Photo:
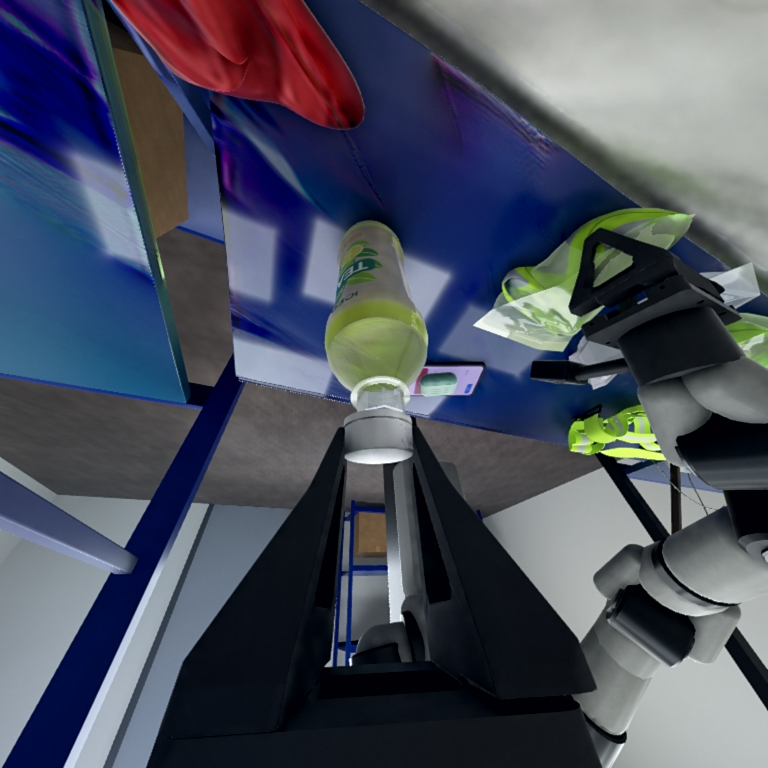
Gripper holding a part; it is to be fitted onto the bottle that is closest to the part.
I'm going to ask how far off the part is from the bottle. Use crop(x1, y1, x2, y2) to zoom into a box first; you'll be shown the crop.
crop(320, 360, 430, 470)
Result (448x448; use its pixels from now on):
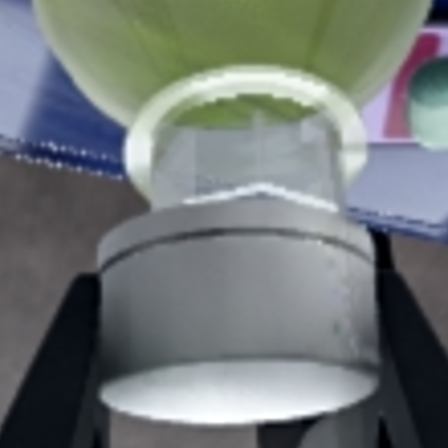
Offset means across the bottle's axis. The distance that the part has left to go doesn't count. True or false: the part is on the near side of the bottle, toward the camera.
True
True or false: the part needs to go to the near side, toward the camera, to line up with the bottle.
False
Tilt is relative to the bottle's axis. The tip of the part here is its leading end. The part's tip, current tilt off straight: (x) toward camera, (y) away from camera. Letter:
x
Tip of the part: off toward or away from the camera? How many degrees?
Toward, 14°
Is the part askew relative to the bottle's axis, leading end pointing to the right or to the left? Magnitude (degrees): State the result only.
Right, 1°
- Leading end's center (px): (235, 252)
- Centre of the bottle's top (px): (251, 245)
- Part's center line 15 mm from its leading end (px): (240, 386)
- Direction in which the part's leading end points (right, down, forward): [-0.04, -0.88, 0.48]
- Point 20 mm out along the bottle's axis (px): (259, 398)
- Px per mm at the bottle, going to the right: 8.2
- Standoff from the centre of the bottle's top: 5.6 mm
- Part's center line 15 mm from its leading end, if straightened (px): (240, 374)
